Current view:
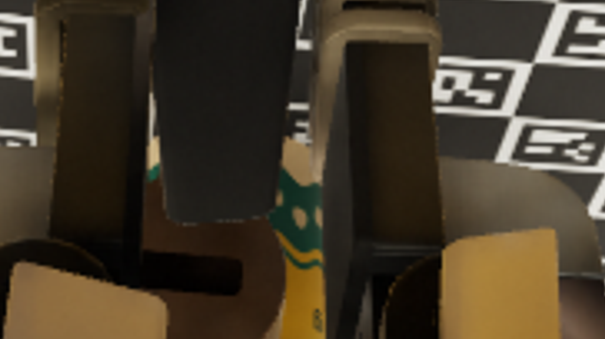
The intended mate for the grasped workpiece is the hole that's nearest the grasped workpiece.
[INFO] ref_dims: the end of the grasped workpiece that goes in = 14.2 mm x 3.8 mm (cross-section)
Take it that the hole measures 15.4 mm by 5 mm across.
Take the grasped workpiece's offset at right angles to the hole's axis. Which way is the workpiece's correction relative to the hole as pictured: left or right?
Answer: Left
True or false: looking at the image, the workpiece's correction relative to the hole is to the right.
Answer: False
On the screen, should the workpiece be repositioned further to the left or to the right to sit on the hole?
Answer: It should be repositioned further to the left.
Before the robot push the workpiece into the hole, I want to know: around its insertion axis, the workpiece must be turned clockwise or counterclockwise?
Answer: Clockwise
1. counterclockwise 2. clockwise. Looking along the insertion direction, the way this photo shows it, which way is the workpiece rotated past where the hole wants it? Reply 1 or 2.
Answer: 1
